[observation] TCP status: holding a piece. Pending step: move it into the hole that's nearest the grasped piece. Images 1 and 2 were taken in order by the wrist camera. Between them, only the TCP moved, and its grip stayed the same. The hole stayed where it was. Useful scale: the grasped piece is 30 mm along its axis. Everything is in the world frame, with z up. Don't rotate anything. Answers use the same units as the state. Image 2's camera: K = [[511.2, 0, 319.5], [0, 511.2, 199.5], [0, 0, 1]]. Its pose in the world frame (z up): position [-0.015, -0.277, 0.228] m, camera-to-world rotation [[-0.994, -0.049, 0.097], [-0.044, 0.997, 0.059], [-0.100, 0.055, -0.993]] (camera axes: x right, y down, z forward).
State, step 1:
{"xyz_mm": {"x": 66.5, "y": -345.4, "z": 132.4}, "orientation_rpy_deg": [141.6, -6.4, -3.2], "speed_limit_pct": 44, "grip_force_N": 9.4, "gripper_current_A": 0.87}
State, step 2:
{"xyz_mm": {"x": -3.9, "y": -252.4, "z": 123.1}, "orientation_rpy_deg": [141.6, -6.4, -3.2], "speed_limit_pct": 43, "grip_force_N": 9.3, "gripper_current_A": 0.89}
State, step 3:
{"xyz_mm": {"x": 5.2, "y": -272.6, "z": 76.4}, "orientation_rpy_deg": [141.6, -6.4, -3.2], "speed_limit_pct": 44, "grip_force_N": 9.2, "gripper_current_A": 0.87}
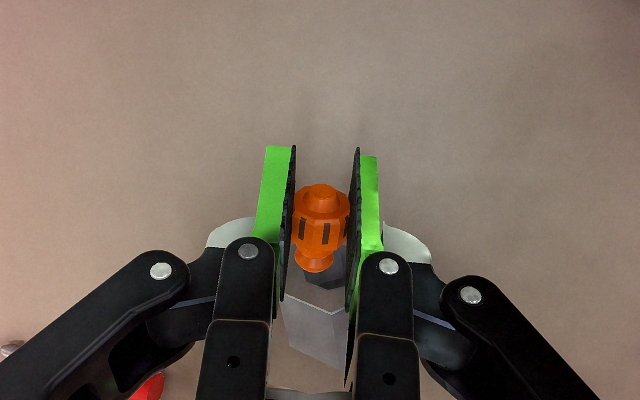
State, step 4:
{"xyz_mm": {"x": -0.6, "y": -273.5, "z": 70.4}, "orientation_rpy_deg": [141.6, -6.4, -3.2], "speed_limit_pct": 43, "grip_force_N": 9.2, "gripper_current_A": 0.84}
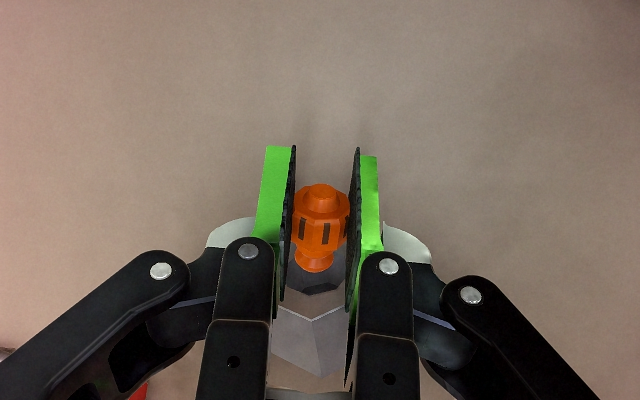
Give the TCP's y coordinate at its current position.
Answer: -273.5
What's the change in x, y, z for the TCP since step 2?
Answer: {"x": 3.3, "y": -21.1, "z": -52.7}
